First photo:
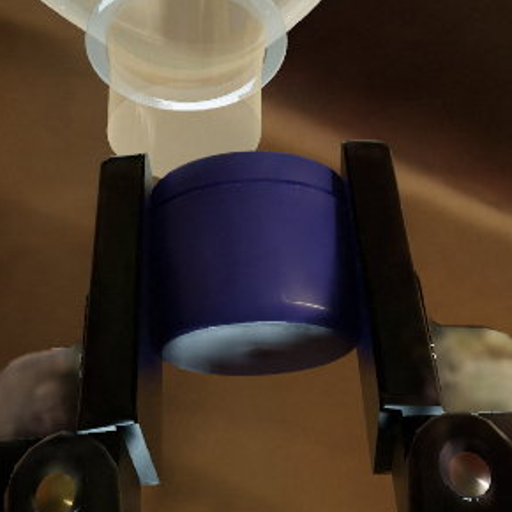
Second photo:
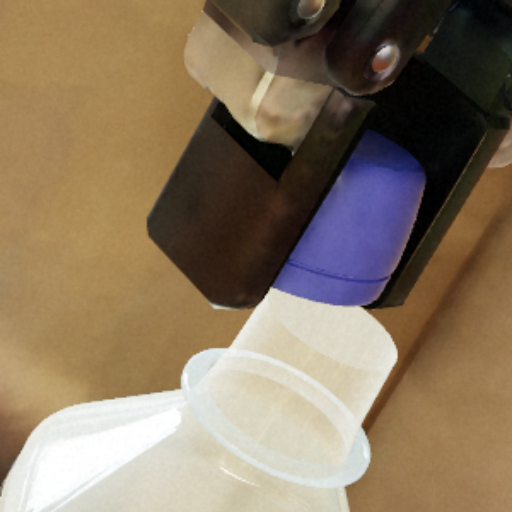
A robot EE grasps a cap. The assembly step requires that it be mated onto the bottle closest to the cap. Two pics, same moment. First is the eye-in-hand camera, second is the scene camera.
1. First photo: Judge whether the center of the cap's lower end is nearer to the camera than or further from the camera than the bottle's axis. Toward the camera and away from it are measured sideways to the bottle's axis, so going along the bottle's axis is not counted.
Further
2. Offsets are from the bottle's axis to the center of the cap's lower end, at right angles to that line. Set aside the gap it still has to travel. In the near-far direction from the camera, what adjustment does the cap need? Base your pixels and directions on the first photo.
Move it nearer the camera.
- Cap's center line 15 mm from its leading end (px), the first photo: (253, 298)
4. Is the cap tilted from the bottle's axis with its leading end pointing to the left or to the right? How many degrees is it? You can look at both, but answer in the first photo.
0.9° left
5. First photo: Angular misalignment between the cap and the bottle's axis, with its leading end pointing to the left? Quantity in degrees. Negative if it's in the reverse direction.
0.9
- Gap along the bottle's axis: 6.4 mm
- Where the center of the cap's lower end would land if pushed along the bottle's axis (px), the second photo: (270, 297)
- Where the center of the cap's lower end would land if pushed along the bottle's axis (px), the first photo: (246, 158)
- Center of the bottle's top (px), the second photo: (333, 323)
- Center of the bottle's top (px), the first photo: (184, 134)
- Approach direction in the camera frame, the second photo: [-0.52, 0.80, 0.29]
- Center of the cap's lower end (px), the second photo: (289, 264)
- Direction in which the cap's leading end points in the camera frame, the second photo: [-0.39, 0.90, 0.21]
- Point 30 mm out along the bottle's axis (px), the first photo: (181, 332)
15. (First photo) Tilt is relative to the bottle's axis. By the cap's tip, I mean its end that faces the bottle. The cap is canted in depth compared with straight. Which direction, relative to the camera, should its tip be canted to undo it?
Away from the camera
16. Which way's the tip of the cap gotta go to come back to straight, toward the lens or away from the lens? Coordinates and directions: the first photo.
Away
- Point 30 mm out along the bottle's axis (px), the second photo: (427, 168)
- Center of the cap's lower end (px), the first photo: (248, 194)
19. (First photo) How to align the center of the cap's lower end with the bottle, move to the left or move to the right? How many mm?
9.2 mm left
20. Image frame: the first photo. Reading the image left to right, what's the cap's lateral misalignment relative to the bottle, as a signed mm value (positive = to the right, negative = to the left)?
+9.2 mm
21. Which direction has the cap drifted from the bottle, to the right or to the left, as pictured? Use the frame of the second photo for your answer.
It has drifted to the left.
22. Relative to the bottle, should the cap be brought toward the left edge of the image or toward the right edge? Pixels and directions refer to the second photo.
It should be brought toward the right edge.
